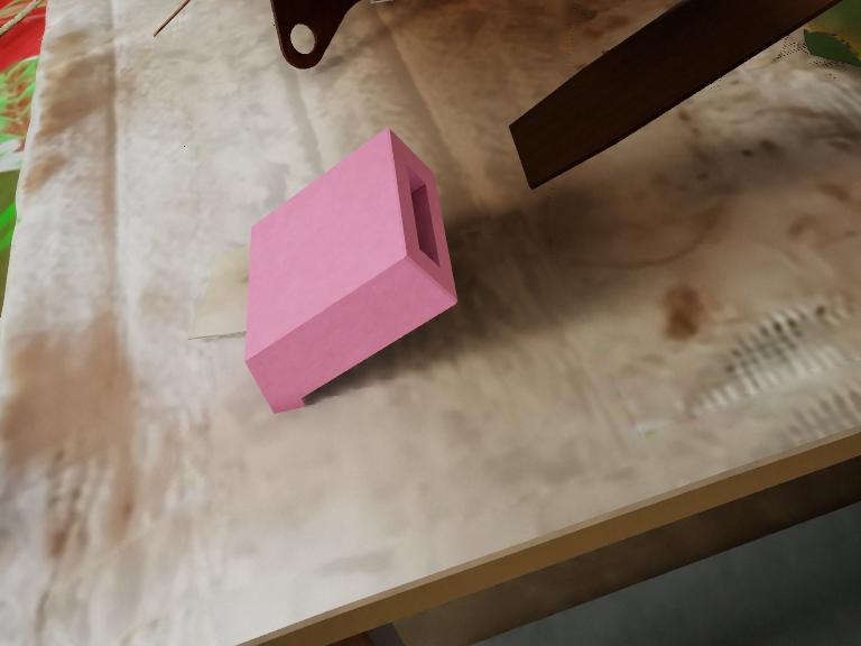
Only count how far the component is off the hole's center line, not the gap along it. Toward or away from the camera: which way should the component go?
Toward the camera
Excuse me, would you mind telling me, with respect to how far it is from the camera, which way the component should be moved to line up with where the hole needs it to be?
Nearer the camera
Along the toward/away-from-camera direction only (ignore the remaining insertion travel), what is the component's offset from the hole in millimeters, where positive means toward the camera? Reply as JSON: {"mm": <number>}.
{"mm": -20.0}
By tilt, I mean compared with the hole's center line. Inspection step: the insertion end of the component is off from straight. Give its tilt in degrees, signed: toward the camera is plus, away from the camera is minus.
-3°
